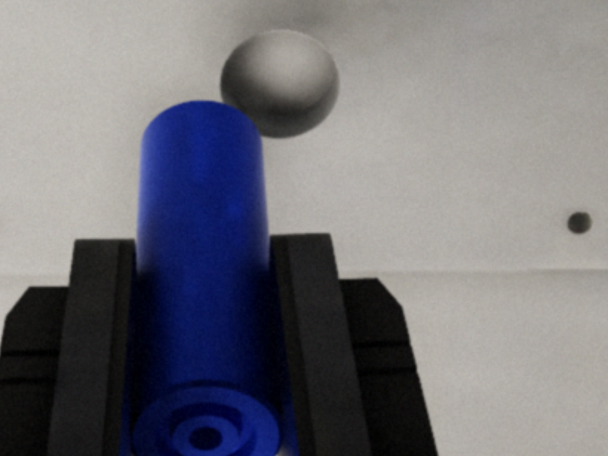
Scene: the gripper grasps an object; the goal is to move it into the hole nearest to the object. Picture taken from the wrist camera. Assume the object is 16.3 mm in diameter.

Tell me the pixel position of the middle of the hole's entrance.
(280, 85)
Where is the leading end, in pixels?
(201, 147)
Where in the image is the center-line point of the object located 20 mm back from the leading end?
(202, 250)
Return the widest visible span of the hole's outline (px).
119
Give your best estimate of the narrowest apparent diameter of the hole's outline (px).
106
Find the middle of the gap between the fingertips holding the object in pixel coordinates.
(204, 340)
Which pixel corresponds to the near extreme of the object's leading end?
(198, 98)
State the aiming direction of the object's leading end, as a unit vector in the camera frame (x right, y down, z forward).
[-0.02, -0.52, 0.86]
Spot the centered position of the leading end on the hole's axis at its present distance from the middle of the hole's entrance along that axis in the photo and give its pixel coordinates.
(286, 144)
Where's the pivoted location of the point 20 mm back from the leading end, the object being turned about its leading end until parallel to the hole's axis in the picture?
(200, 228)
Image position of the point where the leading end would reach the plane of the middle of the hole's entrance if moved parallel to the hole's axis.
(201, 88)
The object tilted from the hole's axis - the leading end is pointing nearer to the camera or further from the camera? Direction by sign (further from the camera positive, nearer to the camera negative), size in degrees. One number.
-9
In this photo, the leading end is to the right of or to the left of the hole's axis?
Left
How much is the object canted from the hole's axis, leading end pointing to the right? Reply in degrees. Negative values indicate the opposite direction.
0
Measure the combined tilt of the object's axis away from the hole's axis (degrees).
9
